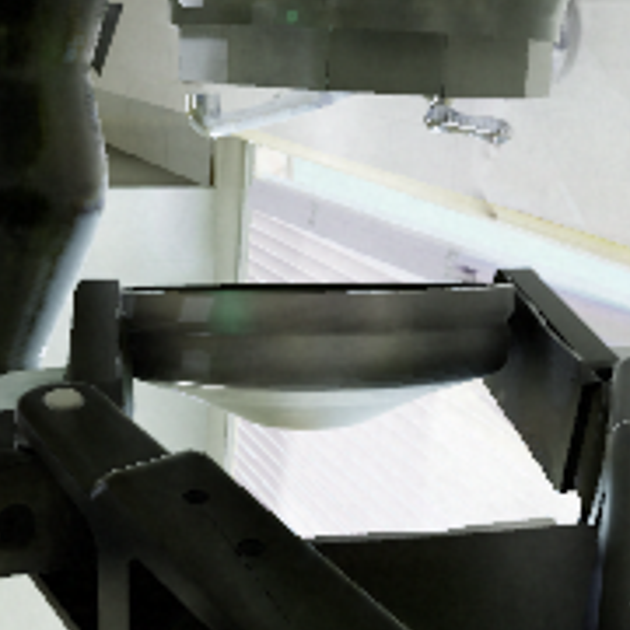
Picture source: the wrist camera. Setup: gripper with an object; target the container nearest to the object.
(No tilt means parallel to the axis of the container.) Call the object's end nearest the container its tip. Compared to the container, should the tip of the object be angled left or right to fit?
Right.
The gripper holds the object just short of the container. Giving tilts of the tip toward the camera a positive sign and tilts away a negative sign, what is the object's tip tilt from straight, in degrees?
-13°
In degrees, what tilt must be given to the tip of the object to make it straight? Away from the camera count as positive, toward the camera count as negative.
-13°
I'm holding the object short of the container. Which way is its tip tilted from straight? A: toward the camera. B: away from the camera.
B
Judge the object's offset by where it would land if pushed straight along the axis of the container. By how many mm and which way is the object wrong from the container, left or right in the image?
7 mm left
